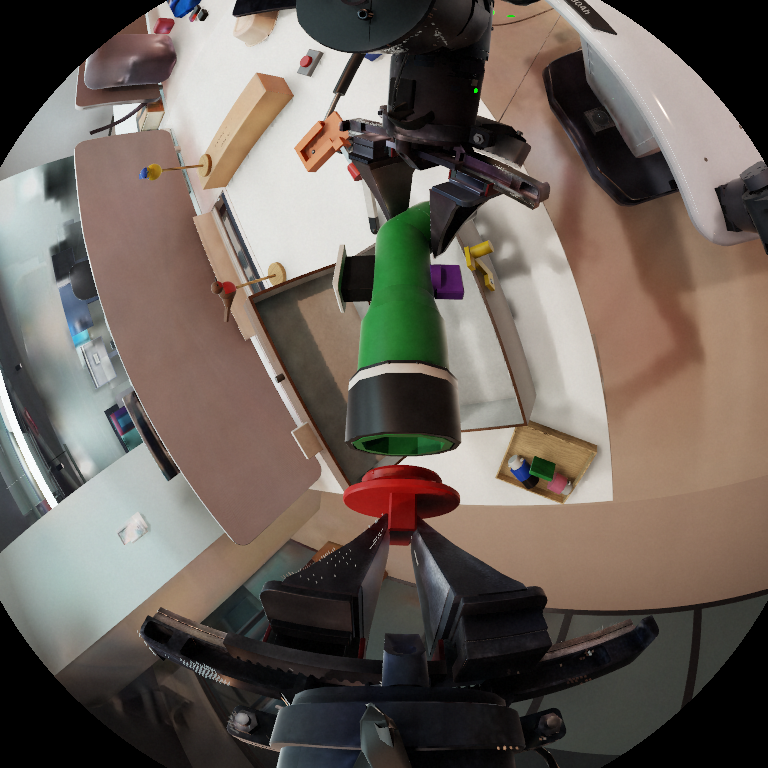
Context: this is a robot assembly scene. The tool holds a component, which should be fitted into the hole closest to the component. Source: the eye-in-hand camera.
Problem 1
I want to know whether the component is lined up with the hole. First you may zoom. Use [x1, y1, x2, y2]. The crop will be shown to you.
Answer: [320, 400, 470, 550]
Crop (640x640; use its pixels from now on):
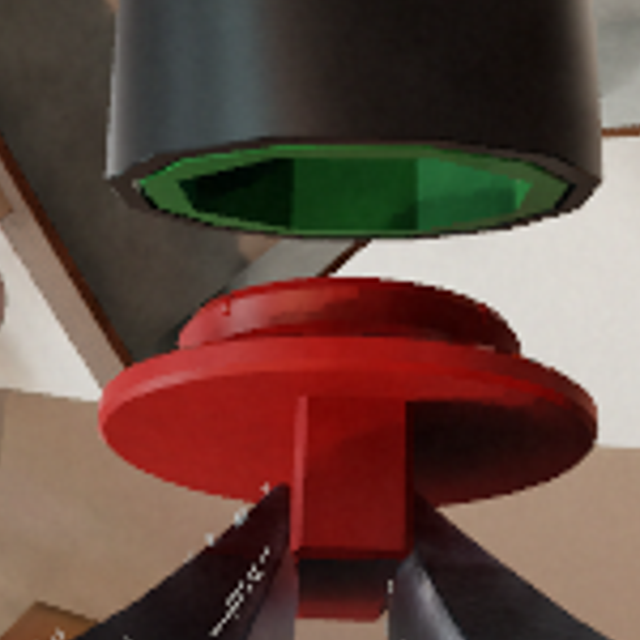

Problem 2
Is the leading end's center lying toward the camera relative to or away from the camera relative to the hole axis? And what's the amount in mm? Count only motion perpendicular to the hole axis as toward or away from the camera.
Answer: Unclear from this view: probably between 11 mm toward and 0 mm. A closer look or another angle would help.

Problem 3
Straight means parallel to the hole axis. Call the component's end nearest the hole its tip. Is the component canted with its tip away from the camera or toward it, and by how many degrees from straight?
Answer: Tip away from the camera, 16°

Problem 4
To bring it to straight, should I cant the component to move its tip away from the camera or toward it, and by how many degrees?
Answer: Tip toward the camera, 16°

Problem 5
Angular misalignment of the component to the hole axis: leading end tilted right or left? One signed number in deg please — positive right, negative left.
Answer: 1

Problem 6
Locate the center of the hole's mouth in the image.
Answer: (354, 199)

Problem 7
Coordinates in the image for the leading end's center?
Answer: (350, 342)

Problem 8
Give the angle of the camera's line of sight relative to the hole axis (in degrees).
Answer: 78°

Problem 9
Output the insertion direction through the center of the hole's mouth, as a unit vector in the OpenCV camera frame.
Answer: [0.03, -0.91, 0.40]

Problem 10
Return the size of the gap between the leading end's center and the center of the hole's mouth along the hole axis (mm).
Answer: 18 mm

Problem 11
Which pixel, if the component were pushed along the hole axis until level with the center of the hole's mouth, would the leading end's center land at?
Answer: (352, 196)
